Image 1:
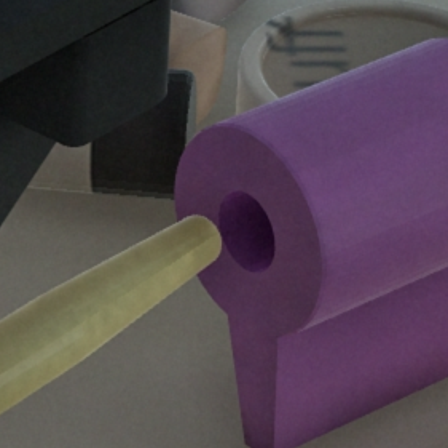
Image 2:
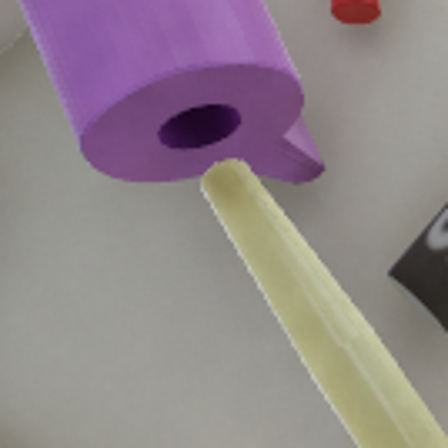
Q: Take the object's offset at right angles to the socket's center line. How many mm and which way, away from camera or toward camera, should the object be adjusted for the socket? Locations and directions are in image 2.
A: 3.2 mm away from the camera.
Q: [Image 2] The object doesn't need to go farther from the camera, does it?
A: Yes, it does.
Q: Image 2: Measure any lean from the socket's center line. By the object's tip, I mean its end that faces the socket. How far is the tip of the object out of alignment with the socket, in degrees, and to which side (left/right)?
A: 10 degrees, left
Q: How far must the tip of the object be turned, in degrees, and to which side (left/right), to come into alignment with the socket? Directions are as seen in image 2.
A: 10 degrees, right
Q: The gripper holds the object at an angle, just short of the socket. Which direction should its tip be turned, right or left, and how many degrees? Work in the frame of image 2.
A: Right, 10 degrees
